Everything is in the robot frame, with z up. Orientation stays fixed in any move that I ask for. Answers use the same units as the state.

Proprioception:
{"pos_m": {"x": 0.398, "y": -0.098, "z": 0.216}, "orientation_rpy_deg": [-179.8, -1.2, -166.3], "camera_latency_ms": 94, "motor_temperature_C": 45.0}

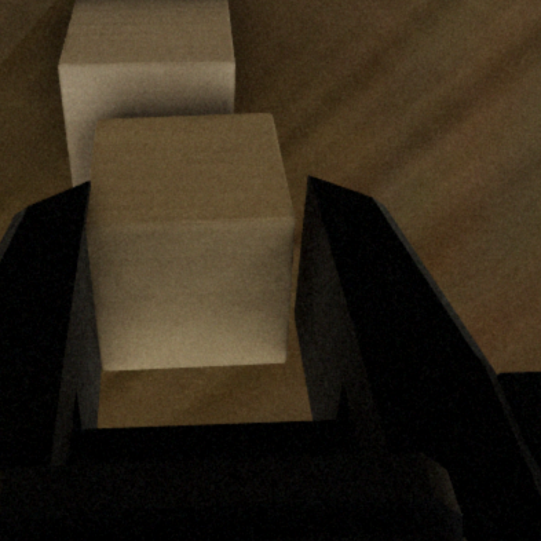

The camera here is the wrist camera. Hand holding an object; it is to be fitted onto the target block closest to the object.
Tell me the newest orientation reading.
[-179.8, -1.2, -166.3]
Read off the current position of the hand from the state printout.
{"x": 0.398, "y": -0.098, "z": 0.216}
